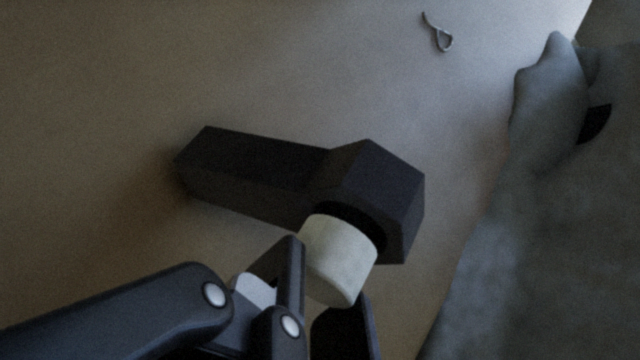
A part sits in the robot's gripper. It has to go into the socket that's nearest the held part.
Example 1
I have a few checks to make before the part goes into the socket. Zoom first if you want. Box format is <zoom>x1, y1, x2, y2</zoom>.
<zoom>260, 130, 450, 320</zoom>
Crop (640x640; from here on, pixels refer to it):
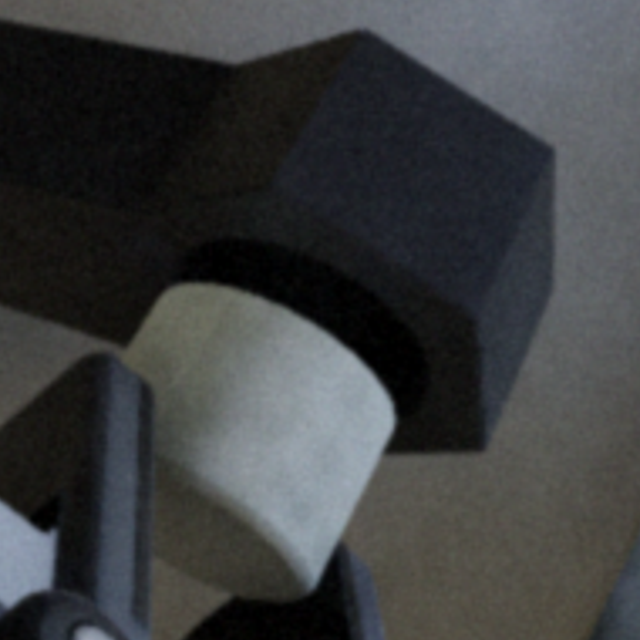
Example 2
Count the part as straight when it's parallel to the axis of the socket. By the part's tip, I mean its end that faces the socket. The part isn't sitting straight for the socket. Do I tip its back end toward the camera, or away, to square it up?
Toward
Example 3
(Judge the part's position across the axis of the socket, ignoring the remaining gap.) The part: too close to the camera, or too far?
Too close
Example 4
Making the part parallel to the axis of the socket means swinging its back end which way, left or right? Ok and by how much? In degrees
0.5 deg right
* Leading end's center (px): (272, 368)
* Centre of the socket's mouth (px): (297, 336)
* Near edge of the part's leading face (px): (300, 316)
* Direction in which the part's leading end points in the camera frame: [0.47, -0.73, 0.49]
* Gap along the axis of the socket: 10 mm
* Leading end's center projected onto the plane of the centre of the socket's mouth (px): (312, 294)
